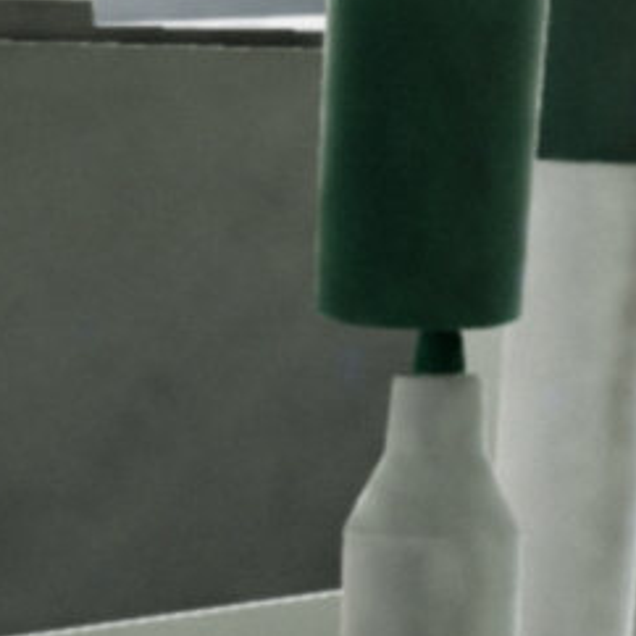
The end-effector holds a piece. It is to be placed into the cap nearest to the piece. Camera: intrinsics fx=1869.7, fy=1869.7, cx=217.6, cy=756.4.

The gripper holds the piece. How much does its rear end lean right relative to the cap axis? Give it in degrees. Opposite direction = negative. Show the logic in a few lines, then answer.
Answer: Leading end at (440, 321)
20 mm back along its center line: (432, 578)
If it were straight, that would be at (428, 572)
The difference has a component of 4.1 px right
At about 12.49 px/mm, that's 4.1 / 12.49 = 0.3 mm
Its rear end leans asin(0.3 / 20) = 1° that way, so its leading end points left
Answer: 1
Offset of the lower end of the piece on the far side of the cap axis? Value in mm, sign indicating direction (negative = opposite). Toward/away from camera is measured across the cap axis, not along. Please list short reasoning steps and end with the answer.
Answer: Leading end at (440, 321), cap at (417, 315)
Gap along the axis ≈ 0.5 mm
Pushed straight in, it lands at (440, 315)
Its miss has a component of 0.5 px to the far side
Scale that way ≈ 1.69 px/mm
Offset = 0.5 / 1.69 = 0.3 mm
Answer: 0.3
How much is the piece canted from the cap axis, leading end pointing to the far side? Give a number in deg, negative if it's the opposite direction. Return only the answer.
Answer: 8
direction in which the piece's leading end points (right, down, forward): [0.00, -0.98, -0.22]
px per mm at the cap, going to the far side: 1.7
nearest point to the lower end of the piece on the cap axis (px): (417, 321)
